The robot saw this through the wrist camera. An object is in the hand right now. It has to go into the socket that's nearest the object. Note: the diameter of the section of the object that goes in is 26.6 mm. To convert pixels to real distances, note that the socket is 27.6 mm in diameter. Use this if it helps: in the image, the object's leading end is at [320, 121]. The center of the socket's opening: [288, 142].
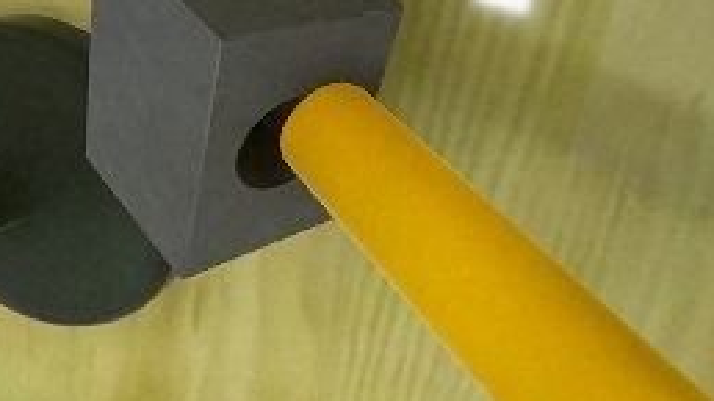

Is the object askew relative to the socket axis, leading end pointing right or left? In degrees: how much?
right, 1°

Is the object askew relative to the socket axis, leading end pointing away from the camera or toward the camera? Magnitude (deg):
away, 1°
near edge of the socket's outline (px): [261, 117]
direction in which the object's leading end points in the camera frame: [-0.67, -0.61, 0.43]
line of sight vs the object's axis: 55°

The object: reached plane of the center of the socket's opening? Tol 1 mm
yes
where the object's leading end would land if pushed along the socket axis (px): [318, 119]
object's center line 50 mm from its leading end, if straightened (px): [464, 262]
